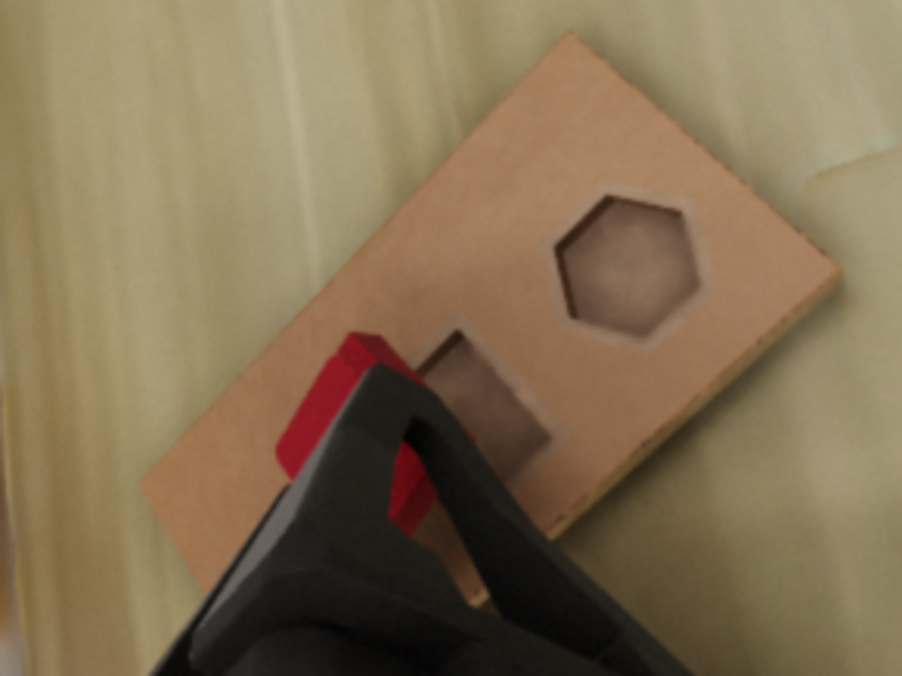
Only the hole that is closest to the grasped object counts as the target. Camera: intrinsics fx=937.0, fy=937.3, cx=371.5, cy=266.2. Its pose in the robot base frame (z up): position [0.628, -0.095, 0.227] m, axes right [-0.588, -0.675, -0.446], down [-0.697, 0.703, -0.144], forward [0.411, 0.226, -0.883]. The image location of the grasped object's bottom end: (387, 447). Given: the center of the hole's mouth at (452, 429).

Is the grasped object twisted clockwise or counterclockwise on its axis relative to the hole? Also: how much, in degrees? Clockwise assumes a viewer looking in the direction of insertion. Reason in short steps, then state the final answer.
Across its leading end, its midline runs from (348, 506) to (428, 384)
Matched to the hole, that would run from (343, 498) to (434, 392)
So it's rolled about 8° counterclockwise
=> Counterclockwise, 8°
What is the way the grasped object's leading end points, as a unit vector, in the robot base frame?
[-0.20, -0.20, -0.96]
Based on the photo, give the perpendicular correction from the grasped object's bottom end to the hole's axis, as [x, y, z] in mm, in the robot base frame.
[2.4, -1.9, 0.0]
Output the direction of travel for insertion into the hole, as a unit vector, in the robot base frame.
[0.00, 0.00, -1.00]
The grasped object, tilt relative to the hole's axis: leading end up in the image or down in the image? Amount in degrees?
Down, 2°
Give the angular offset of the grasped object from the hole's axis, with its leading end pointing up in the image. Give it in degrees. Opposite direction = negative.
-2
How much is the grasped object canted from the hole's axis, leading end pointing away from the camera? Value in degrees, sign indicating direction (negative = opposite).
-16
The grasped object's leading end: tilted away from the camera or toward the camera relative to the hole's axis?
Toward
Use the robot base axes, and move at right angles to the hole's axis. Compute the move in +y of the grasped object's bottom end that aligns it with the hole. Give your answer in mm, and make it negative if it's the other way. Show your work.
Move down in the image ≈ -3.0 mm, along [-0.78, 0.62, 0.00]
Move away from the camera ≈ 0.0 mm, along [0.62, 0.78, 0.00]
y: -3.0 × 0.62 + 0.0 × 0.78 = -1.9 mm
=> -1.9
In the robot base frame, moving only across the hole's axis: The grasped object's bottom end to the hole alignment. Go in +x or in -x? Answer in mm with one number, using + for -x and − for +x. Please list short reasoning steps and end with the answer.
Move down in the image ≈ -3.0 mm, along [-0.78, 0.62, 0.00]
Move away from the camera ≈ 0.0 mm, along [0.62, 0.78, 0.00]
x: -3.0 × -0.78 + 0.0 × 0.62 = 2.3 mm
=> -2.3
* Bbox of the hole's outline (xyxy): [362, 328, 552, 534]
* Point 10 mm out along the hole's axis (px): (436, 430)
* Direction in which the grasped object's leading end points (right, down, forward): [0.68, 0.13, 0.72]
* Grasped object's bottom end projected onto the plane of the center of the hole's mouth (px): (453, 443)
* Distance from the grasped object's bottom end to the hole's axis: 3.0 mm
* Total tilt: 16°
